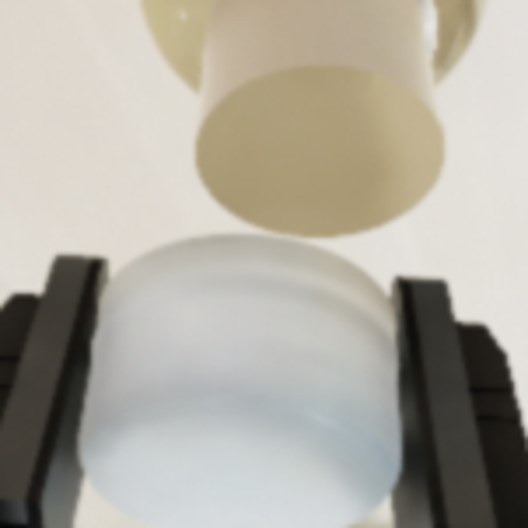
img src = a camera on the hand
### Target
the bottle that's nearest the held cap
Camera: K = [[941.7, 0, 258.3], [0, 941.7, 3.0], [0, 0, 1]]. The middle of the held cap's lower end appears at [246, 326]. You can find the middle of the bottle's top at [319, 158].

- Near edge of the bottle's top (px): [322, 64]
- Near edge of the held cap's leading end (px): [242, 231]
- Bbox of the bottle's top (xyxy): [195, 65, 445, 238]
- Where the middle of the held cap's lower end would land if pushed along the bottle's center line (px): [249, 229]
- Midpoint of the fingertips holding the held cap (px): [246, 341]
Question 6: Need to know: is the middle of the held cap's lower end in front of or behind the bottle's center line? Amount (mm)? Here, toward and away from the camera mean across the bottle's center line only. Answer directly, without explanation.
15.7 mm behind
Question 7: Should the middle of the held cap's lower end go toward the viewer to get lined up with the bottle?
Yes
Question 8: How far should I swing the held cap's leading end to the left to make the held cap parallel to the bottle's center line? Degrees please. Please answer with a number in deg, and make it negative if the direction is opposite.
1
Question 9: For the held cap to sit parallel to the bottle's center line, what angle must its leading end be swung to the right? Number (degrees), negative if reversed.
-1
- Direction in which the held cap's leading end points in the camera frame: [0.03, -0.62, 0.78]
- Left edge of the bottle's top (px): [193, 158]
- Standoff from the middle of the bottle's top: 16.5 mm
